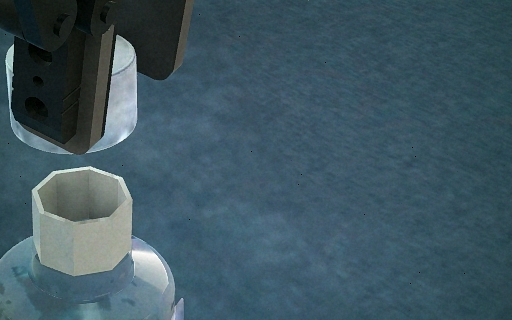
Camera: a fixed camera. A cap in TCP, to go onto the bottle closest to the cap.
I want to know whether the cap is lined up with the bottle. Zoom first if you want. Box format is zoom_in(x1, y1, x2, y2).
zoom_in(0, 0, 250, 250)
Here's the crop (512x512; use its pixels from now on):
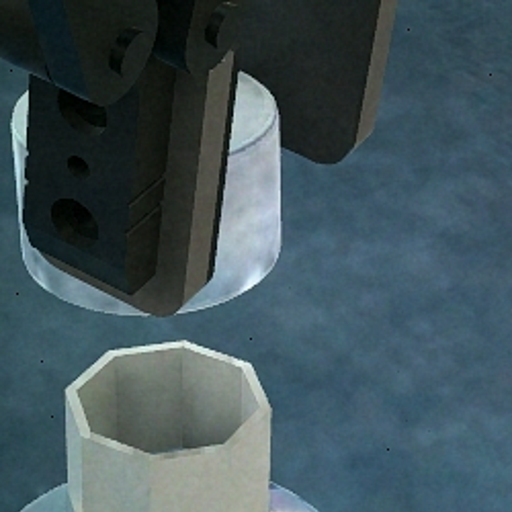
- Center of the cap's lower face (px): [153, 254]
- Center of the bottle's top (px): [169, 397]
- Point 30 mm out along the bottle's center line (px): [170, 208]
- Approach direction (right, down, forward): [-0.09, 0.82, 0.57]
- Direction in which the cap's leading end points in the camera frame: [-0.04, 0.85, 0.52]
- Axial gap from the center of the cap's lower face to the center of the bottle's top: 21.2 mm
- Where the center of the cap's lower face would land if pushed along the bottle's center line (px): [153, 386]
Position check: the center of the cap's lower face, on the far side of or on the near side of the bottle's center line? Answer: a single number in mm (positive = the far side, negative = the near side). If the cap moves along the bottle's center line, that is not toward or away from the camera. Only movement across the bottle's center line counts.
2.6
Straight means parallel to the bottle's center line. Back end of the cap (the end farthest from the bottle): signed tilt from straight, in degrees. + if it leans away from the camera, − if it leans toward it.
3.7°
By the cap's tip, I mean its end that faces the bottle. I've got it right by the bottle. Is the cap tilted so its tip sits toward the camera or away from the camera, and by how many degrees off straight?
Tip toward the camera, 3.7°
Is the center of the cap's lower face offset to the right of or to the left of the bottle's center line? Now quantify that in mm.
Left, 2.1 mm
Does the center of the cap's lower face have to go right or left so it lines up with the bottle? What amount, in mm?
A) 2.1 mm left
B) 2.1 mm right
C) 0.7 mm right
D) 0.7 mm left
B
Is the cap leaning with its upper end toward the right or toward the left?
Its upper end is leaning toward the left.
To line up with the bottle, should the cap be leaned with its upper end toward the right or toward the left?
Its upper end should be leaned toward the right.
